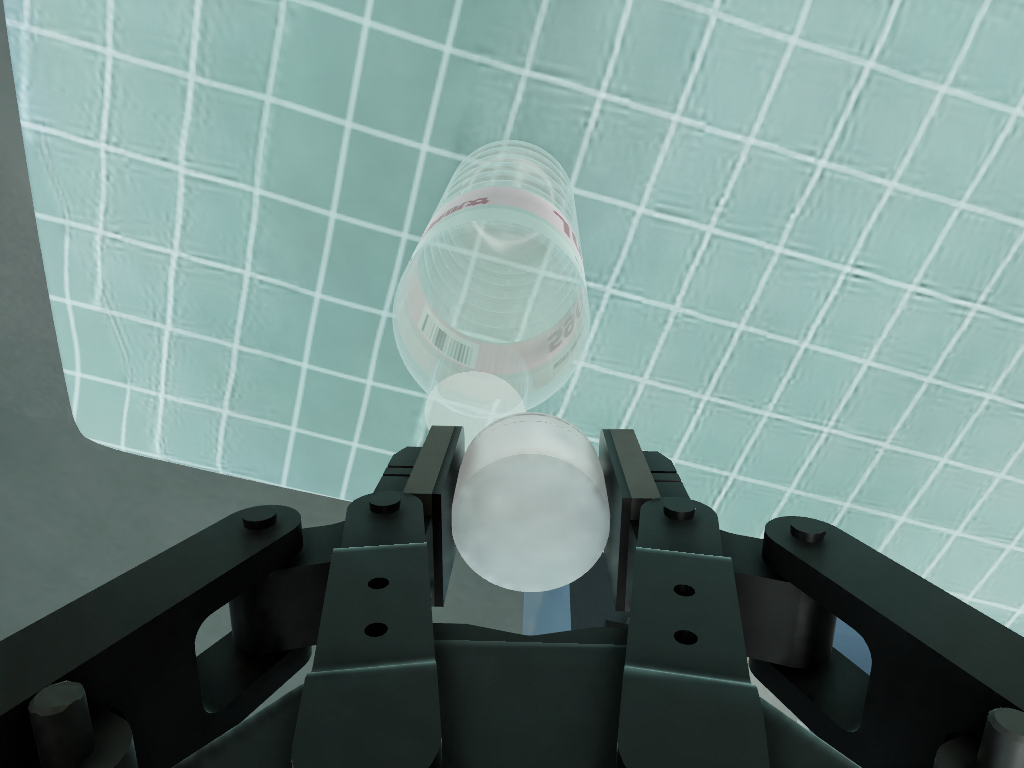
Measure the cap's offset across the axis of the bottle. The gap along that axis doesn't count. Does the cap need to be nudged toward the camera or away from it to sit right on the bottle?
Away from it
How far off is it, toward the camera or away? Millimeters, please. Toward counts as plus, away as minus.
+4 mm
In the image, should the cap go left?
Yes
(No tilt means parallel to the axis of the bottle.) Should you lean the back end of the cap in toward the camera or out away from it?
away
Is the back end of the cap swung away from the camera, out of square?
No
